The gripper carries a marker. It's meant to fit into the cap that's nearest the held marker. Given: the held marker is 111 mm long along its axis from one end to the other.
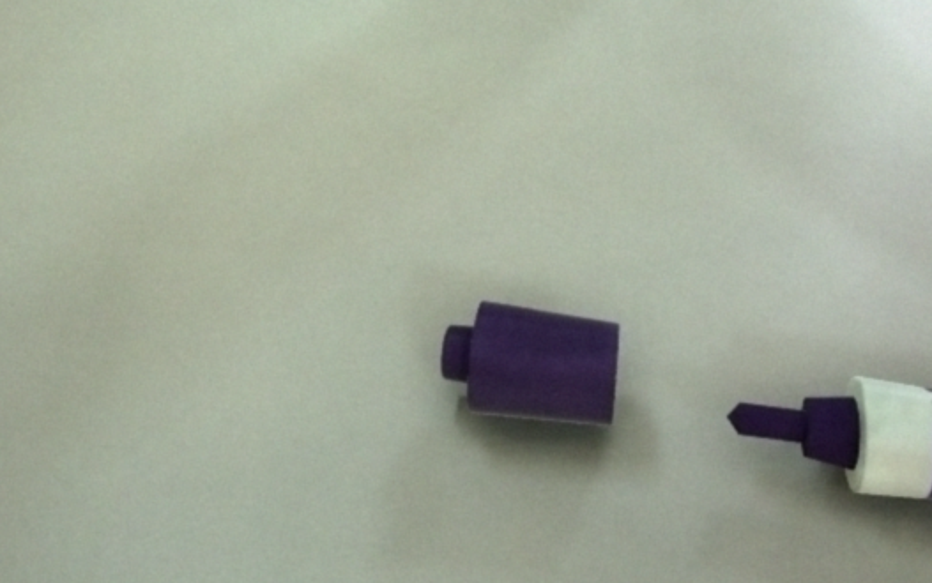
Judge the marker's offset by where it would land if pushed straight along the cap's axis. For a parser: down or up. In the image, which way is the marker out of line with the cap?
down
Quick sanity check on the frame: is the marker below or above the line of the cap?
Below
